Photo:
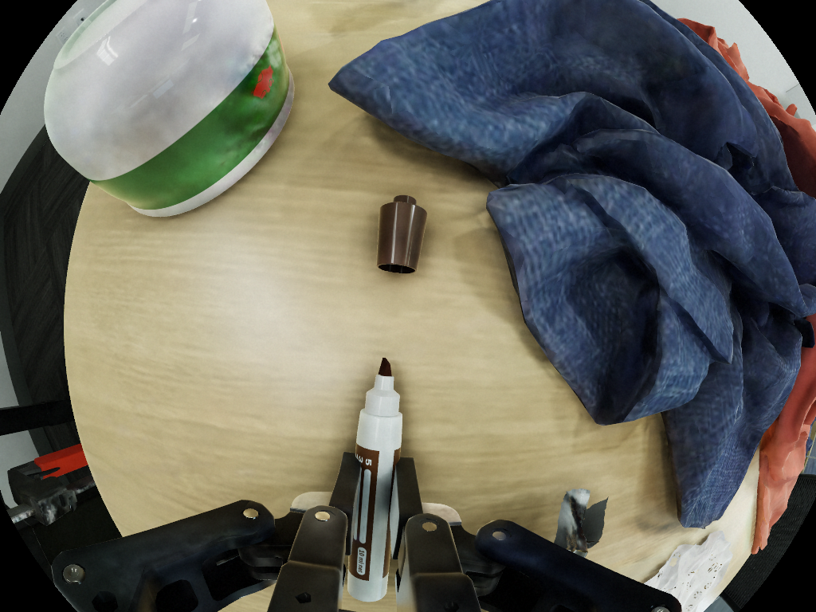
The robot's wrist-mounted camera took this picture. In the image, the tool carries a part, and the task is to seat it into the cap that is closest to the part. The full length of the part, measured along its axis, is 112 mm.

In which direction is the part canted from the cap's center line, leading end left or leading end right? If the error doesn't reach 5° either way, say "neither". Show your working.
Leading end at x=386, y=357
50 mm back along its center line: x=374, y=481
If it were straight, that would be at x=373, y=480
The difference has a component of 1.1 px right
At about 2.55 px/mm, that's 1.1 / 2.55 = 0.4 mm
Its rear end leans asin(0.4 / 50) = 0° that way
Answer: neither

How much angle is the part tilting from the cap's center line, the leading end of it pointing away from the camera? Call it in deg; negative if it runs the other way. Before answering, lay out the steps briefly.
Leading end at x=386, y=357
50 mm back along its center line: x=374, y=481
If it were straight, that would be at x=373, y=480
The difference has a component of 0.8 px towards the camera
At about 1.09 px/mm, that's 0.8 / 1.09 = 0.7 mm
Its rear end leans asin(0.7 / 50) = 1° that way, so its leading end points away from the camera
Answer: 1
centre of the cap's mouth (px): x=396, y=268
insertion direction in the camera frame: [0.11, -0.99, 0.11]
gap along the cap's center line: 33.3 mm
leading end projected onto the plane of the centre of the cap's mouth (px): x=396, y=269
